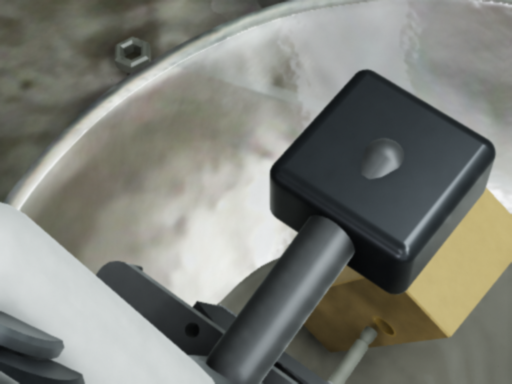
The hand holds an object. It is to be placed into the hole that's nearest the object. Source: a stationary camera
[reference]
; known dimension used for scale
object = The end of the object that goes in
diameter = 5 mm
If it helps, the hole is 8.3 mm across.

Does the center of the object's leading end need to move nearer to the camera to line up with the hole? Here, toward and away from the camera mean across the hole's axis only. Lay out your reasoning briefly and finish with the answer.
Leading end at [371, 330], hole at [384, 326]
Gap along the axis ≈ 2.1 mm
Pushed straight in, it lands at [375, 326]
Its miss has a component of 5.6 px further from the camera
Scale that way ≈ 1.03 px/mm
Offset = 5.6 / 1.03 = 5.4 mm
Final answer: yes
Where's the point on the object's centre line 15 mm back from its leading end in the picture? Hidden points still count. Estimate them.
[348, 364]
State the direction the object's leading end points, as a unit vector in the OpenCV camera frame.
[0.57, -0.73, 0.38]
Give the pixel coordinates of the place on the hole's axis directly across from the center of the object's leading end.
[380, 330]
